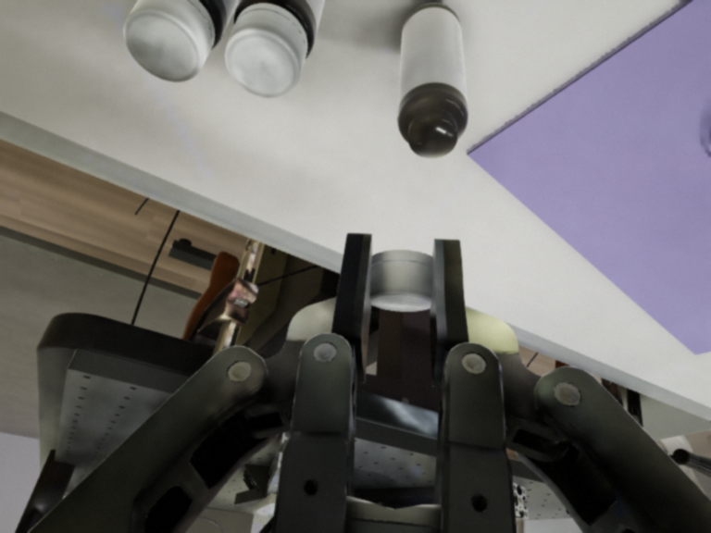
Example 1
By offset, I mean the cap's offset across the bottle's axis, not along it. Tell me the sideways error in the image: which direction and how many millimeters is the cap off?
Left, 9.1 mm
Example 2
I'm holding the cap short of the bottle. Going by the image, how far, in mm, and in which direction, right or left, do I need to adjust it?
9.1 mm, right
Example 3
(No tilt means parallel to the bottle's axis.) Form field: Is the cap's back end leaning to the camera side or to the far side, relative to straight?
The back end leans 15° to the far side.
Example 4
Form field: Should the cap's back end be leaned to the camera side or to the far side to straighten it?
The back end should be leaned 15° to the camera side.
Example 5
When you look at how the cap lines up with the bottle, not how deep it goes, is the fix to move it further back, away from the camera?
No
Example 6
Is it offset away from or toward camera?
Away
